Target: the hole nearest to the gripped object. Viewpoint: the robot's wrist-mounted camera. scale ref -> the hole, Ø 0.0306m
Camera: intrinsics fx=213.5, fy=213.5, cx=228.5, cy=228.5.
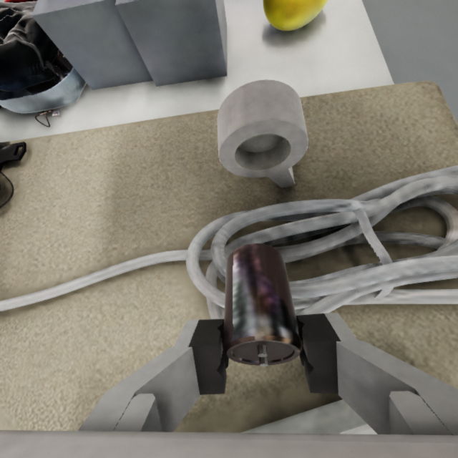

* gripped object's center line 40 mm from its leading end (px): (262, 351)
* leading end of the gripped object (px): (254, 261)
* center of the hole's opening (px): (262, 154)

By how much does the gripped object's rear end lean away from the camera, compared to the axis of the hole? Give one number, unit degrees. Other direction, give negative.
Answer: -30

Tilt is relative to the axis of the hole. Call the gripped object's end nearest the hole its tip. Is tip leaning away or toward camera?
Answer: away
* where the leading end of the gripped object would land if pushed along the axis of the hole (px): (246, 159)
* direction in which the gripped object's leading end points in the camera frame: [0.02, -0.67, 0.74]
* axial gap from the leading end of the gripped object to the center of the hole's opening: 58.5 mm
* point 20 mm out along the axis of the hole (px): (265, 186)

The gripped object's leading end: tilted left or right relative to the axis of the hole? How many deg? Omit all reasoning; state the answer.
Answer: left, 1°

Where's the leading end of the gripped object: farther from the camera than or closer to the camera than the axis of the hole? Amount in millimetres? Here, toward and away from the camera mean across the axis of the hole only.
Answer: farther, 2.6 mm

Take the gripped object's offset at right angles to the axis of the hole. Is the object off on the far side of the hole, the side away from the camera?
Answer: Yes
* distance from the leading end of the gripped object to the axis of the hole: 9.5 mm
